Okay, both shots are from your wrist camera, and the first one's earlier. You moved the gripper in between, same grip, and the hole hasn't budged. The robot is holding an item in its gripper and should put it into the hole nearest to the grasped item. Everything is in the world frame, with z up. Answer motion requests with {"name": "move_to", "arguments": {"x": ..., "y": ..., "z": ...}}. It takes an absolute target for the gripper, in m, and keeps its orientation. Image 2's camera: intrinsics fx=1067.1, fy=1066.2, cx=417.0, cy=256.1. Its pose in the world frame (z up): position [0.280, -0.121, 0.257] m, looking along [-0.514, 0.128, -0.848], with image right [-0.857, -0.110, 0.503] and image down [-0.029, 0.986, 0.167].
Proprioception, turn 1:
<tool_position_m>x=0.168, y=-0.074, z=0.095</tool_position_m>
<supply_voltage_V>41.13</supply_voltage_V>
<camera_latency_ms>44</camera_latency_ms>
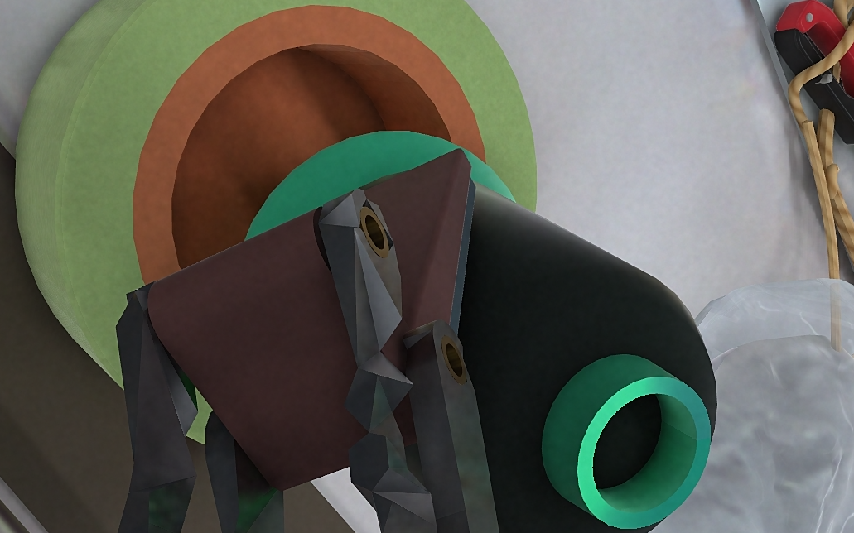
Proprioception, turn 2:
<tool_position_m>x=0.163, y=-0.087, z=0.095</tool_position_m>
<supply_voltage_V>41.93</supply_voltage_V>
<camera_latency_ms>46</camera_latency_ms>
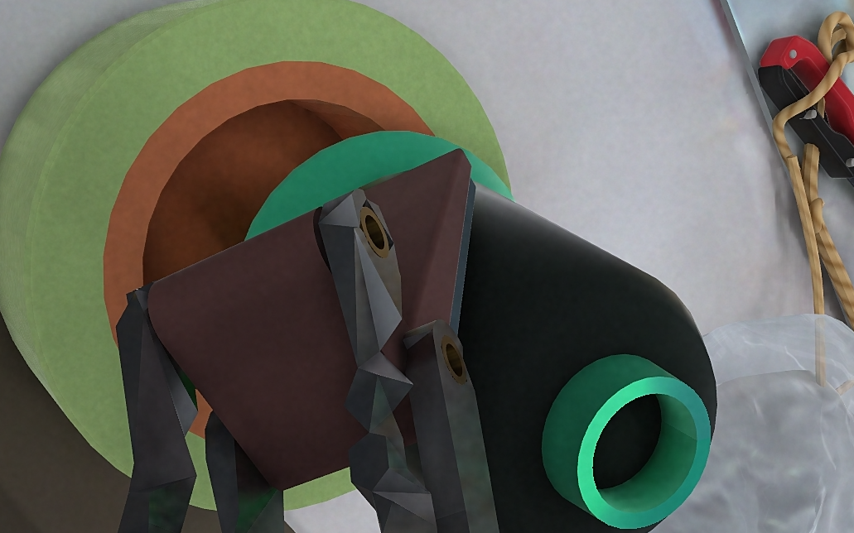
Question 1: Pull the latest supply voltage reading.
41.93 V
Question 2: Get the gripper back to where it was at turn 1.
{"name": "move_to", "arguments": {"x": 0.168, "y": -0.074, "z": 0.095}}
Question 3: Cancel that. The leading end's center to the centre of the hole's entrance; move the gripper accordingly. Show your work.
Now at x=0.163, y=-0.087, z=0.095
Move by x=0.016, y=-0.004, z=-0.012
x: 0.163 + 0.016 = 0.179
y: -0.087 - 0.004 = -0.091
z: 0.095 - 0.012 = 0.083
Final answer: {"name": "move_to", "arguments": {"x": 0.179, "y": -0.091, "z": 0.083}}
